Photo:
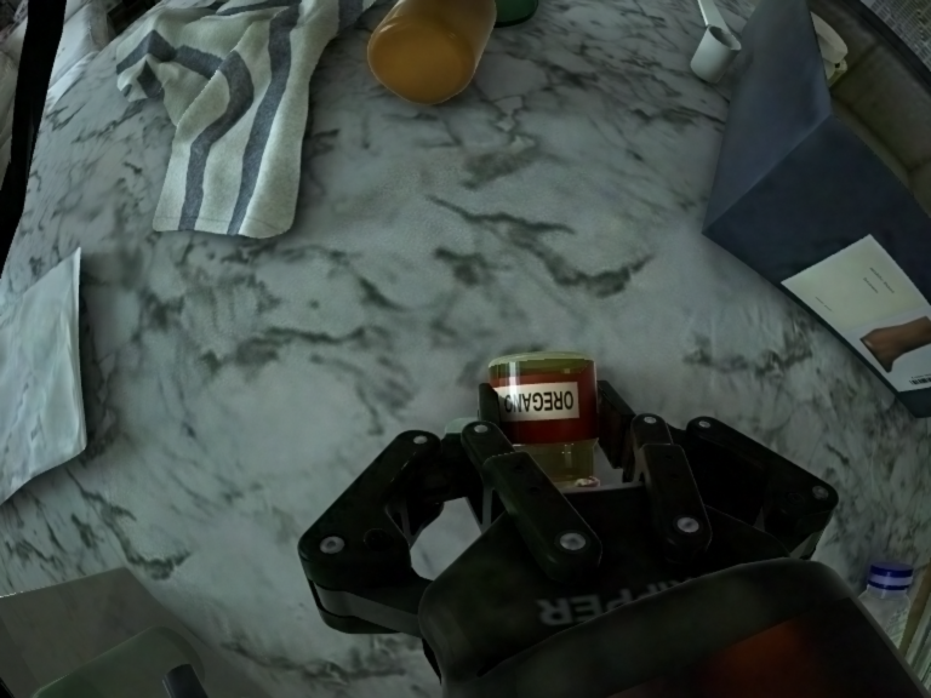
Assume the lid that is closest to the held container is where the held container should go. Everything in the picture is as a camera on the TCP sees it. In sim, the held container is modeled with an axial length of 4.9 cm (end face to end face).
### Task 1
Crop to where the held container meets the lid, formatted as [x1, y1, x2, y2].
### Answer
[440, 290, 680, 530]
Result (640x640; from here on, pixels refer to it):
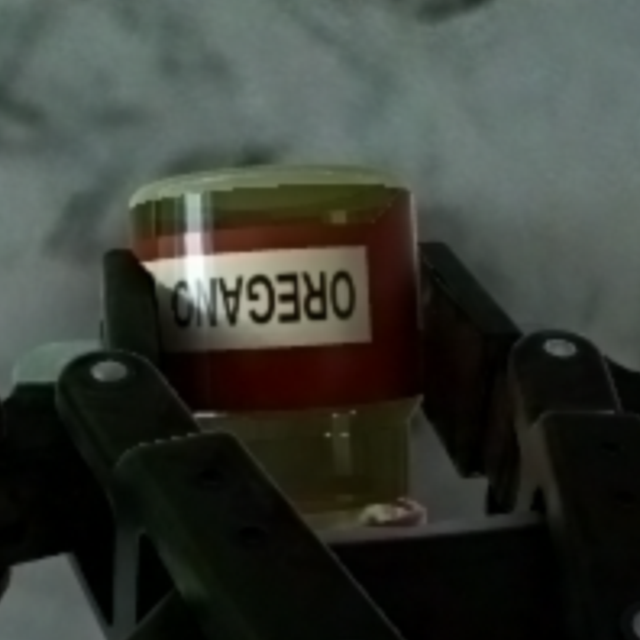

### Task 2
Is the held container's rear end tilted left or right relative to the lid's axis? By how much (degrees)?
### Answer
left, 1 deg

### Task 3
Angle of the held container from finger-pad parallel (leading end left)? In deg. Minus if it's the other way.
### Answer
-1

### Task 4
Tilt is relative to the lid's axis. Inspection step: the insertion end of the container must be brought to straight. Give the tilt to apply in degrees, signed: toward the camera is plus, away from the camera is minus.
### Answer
2°

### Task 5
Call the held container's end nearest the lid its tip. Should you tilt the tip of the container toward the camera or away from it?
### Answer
toward

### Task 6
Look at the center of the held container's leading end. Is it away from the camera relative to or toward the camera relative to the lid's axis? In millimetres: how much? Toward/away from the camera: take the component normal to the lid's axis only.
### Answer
Hard to tell from this view: somewhere between 5 mm toward and 10 mm away. I'd look again from closer, or from another side.
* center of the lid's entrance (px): (282, 512)
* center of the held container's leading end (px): (282, 494)
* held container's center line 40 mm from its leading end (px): (271, 237)
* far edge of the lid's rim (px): (281, 495)
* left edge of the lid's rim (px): (149, 515)
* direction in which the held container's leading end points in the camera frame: [0.04, 0.99, -0.16]
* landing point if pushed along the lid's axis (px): (282, 510)
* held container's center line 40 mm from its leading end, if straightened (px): (273, 238)
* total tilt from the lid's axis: 2 deg
